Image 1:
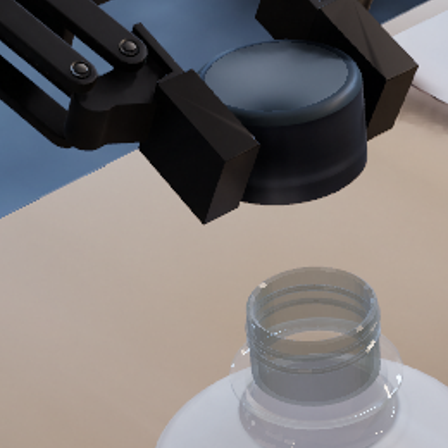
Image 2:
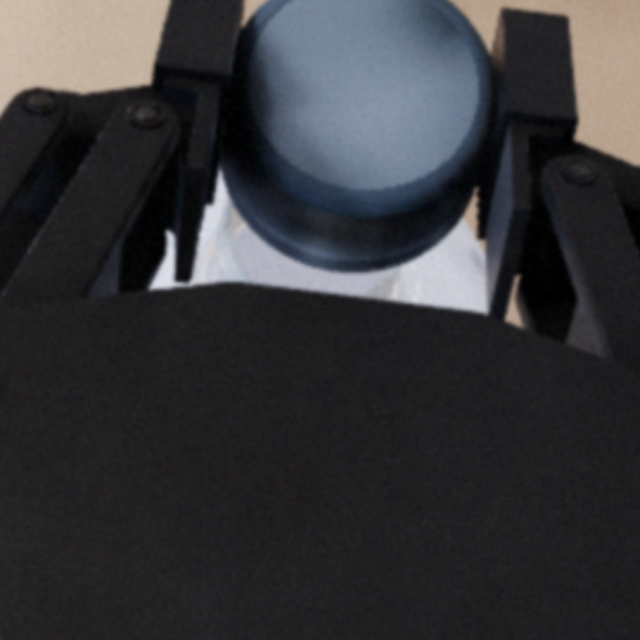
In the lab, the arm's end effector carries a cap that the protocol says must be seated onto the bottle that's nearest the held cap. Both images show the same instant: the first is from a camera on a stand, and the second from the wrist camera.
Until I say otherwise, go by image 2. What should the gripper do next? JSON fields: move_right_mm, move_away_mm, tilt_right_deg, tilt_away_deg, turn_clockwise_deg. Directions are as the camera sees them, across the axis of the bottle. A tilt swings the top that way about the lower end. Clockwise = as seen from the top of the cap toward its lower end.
{"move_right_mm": -2.0, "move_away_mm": 3.3, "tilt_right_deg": 1, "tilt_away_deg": 2, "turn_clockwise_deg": 0}
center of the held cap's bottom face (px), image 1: [282, 161]
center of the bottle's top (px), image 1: [311, 303]
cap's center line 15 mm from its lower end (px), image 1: [276, 89]
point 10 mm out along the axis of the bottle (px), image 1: [308, 259]
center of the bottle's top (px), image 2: [314, 225]
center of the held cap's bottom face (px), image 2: [350, 149]
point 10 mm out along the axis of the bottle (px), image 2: [322, 193]
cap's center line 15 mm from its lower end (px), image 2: [361, 92]
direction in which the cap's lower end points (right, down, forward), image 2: [-0.12, 0.54, 0.83]
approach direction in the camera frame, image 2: [-0.15, 0.56, 0.81]
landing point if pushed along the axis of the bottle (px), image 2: [323, 251]
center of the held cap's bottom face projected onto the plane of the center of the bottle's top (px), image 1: [292, 299]
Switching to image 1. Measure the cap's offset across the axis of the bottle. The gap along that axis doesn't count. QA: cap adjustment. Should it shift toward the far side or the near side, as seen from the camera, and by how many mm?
Near side, 1.7 mm
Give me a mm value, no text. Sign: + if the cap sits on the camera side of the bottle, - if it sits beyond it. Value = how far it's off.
-1.7
